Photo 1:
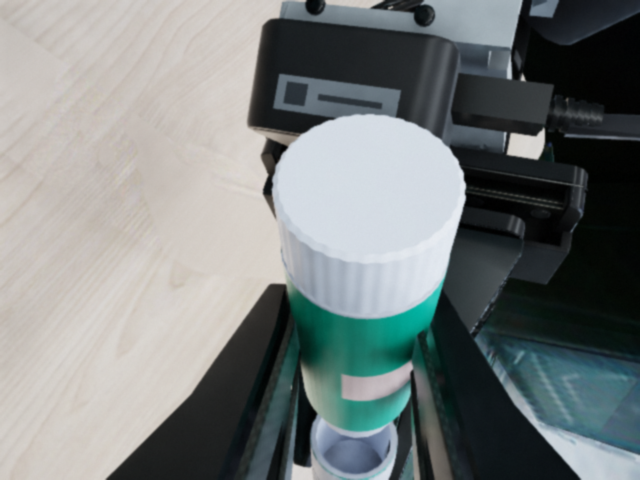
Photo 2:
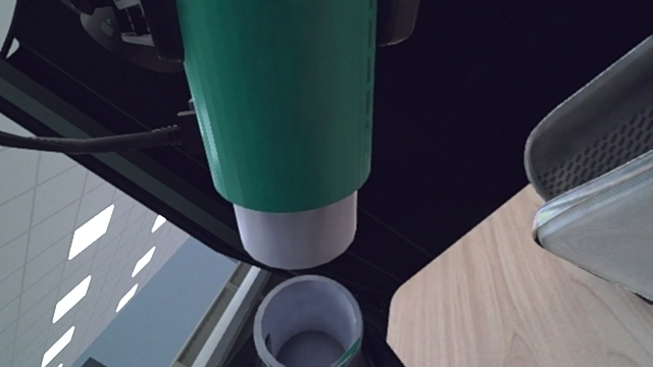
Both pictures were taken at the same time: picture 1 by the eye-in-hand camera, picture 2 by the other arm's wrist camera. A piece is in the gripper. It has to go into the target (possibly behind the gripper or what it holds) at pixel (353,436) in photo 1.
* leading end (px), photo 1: (356, 395)
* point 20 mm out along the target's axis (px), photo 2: (304, 270)
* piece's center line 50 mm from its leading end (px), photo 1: (361, 295)
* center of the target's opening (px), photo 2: (308, 321)
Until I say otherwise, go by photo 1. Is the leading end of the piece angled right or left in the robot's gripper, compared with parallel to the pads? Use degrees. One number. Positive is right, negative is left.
-1
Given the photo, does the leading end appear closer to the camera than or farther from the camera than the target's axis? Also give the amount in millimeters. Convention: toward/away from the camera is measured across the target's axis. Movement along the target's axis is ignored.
closer, 2.8 mm
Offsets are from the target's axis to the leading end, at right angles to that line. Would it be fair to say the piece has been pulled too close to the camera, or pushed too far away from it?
pulled
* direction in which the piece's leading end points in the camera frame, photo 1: [0.04, 0.56, 0.83]
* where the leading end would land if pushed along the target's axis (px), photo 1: (353, 445)
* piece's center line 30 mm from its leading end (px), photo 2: (280, 47)
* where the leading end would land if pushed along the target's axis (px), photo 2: (305, 309)
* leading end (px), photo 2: (298, 226)
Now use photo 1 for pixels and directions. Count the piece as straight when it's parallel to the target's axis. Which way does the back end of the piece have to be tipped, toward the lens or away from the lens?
Away from the lens
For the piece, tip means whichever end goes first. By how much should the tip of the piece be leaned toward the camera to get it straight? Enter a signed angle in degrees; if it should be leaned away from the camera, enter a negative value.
9°
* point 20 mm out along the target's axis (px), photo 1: (355, 402)
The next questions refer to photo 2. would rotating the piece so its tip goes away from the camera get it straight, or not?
yes
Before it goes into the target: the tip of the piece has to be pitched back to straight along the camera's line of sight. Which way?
Away from the lens
